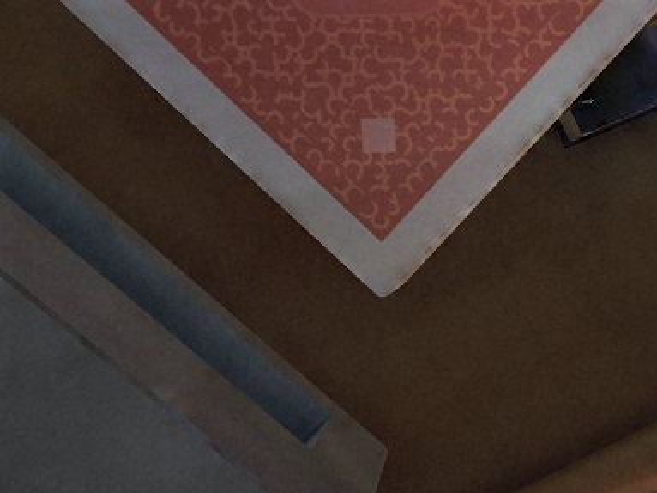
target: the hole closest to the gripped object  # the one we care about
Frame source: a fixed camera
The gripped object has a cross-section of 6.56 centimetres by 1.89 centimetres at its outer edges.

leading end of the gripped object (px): (217, 132)
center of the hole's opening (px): (147, 283)
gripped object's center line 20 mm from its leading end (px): (310, 23)
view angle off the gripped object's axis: 80°

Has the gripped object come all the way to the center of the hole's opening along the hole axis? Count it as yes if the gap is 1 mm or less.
no
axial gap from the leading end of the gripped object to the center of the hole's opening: 24.7 mm
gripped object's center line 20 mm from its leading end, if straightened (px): (311, 23)
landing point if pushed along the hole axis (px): (106, 260)

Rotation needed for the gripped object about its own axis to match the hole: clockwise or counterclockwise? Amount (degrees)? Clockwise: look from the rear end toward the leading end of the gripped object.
counterclockwise, 3°

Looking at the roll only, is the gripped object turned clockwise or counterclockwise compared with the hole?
clockwise

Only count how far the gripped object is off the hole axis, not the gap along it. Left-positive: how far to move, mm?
-6.2 mm

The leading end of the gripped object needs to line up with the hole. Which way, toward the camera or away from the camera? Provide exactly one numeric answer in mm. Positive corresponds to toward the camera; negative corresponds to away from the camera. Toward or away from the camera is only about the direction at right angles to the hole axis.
-3.0

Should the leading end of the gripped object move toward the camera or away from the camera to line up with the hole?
away

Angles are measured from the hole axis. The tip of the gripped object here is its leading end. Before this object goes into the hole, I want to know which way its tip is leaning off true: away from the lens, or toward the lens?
Away from the lens
